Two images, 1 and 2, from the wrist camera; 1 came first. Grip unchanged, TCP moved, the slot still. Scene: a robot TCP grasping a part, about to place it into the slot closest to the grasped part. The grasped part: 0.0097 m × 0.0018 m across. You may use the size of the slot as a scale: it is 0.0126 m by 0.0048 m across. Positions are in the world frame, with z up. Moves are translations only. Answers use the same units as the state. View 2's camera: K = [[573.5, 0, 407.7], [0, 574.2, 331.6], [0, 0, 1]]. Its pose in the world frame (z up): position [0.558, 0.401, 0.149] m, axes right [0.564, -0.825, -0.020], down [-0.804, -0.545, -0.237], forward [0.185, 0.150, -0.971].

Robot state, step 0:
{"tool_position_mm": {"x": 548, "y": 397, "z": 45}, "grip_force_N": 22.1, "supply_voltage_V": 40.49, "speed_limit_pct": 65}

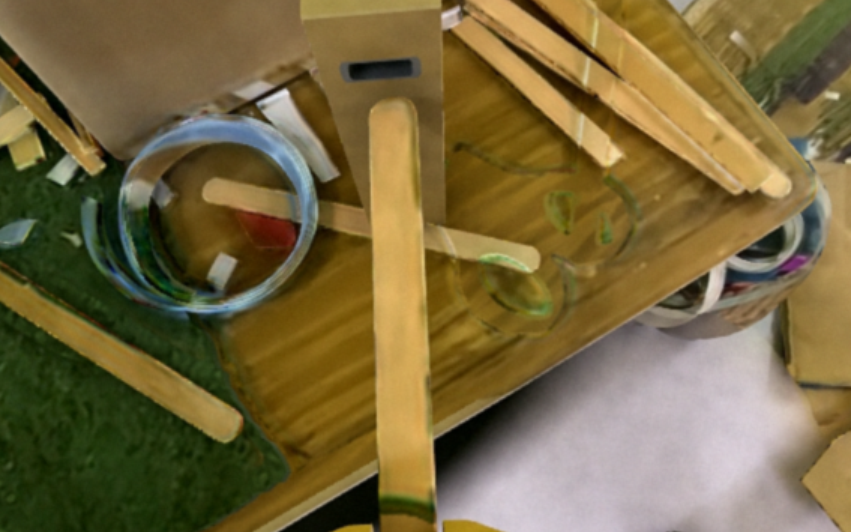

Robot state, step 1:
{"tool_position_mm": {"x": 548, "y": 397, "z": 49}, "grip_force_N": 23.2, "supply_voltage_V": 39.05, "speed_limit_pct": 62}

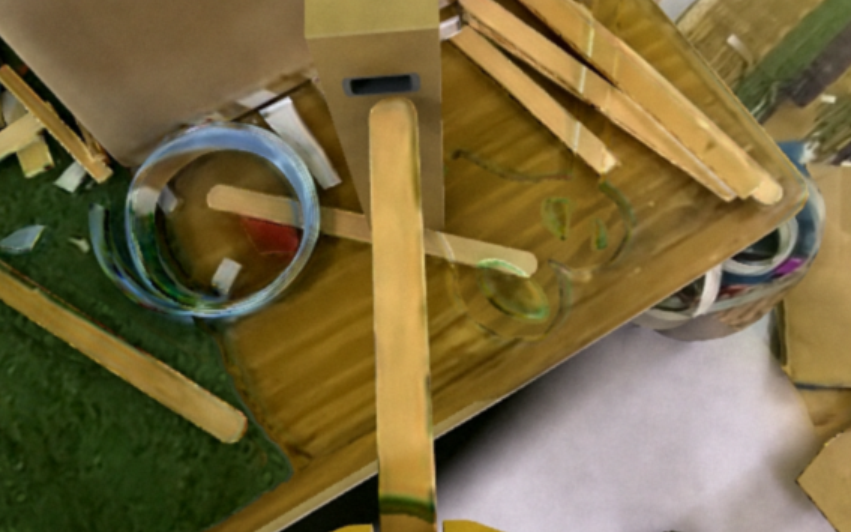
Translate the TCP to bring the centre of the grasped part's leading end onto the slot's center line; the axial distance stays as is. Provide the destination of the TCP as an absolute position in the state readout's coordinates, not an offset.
{"x": 547, "y": 399, "z": 49}
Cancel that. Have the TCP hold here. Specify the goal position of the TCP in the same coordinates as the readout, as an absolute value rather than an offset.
{"x": 548, "y": 397, "z": 49}
